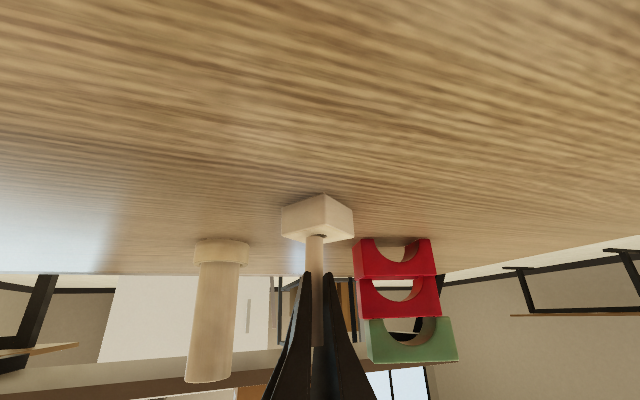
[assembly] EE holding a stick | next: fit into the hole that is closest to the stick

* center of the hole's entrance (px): (318, 236)
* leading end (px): (314, 238)
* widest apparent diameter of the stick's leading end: 17 px
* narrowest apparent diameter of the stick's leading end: 5 px
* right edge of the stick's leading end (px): (323, 238)
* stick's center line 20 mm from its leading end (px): (314, 278)
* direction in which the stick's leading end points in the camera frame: [0.00, -0.92, 0.39]
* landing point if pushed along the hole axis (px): (314, 234)
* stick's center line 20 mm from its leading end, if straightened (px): (315, 278)
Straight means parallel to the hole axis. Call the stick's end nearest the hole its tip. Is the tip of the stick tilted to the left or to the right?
The tip is tilted to the right.
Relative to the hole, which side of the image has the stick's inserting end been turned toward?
Right
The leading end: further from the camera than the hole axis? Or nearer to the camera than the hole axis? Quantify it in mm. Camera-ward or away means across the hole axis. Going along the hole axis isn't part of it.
5.9 mm nearer
